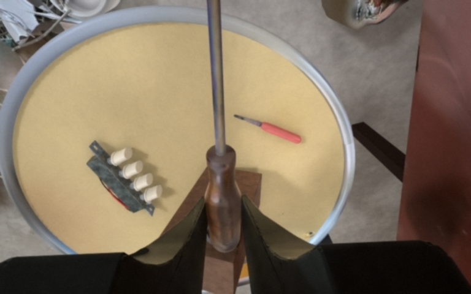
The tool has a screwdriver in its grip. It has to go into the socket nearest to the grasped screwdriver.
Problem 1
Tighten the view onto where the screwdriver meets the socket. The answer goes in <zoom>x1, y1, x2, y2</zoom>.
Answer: <zoom>150, 124, 320, 294</zoom>
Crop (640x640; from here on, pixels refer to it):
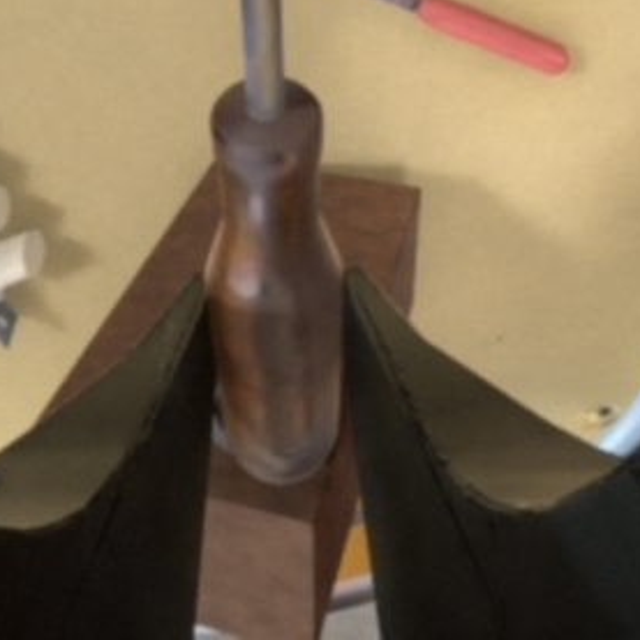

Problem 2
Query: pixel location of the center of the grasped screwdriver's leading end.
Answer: (282, 440)

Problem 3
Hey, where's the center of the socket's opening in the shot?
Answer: (268, 404)

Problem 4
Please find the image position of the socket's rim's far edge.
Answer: (267, 364)

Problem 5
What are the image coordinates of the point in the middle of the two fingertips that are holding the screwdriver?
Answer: (275, 262)

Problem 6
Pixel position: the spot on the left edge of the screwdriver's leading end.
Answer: (233, 443)

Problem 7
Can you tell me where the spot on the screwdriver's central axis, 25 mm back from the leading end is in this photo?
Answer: (278, 367)

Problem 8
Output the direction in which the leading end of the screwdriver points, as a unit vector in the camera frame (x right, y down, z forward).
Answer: [-0.01, 0.75, 0.66]

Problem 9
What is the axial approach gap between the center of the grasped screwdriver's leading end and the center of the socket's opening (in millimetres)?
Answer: 4.9

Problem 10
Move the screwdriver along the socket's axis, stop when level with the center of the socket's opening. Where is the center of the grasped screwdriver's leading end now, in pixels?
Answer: (282, 457)

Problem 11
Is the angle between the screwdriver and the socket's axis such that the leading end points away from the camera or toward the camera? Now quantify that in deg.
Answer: 11° away

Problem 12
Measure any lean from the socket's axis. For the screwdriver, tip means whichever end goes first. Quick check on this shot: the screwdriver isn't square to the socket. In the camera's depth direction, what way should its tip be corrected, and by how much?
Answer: Toward the camera, 11°

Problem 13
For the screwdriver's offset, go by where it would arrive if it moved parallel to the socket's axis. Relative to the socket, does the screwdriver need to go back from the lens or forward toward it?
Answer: Back from the lens, 12.6 mm.

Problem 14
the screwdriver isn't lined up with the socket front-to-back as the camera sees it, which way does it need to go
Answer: back, away from the camera

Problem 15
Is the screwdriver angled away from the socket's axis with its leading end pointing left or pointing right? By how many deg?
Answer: 1° right

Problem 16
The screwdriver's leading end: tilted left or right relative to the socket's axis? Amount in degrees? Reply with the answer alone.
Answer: 1° right
